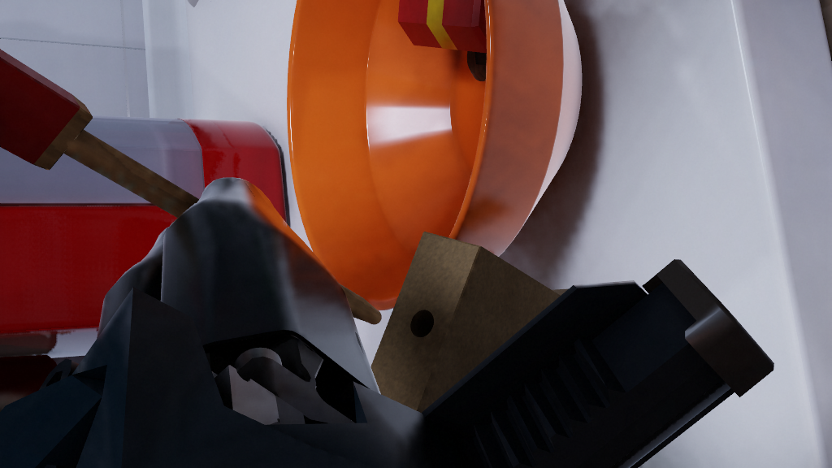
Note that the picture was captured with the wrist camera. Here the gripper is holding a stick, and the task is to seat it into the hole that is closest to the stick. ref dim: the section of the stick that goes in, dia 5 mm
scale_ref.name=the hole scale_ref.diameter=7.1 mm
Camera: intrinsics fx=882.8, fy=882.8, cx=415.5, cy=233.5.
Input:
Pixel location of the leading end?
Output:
[378, 319]
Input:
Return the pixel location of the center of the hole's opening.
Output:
[422, 323]
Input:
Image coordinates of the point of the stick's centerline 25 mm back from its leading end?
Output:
[311, 280]
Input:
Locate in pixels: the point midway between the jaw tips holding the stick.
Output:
[211, 219]
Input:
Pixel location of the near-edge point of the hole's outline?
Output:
[432, 328]
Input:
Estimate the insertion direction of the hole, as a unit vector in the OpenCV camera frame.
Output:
[0.57, 0.33, 0.75]
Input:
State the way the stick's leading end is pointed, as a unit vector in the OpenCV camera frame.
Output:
[0.54, 0.41, 0.73]
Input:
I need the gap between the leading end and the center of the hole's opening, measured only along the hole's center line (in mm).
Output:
17.1 mm
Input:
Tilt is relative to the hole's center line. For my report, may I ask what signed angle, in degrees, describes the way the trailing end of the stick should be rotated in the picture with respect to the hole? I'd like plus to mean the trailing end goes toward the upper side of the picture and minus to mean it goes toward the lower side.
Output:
-4.7°
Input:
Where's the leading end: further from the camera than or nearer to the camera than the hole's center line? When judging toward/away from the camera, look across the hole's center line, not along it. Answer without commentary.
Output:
nearer
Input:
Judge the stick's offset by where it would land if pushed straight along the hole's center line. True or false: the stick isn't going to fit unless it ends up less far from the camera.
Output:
False
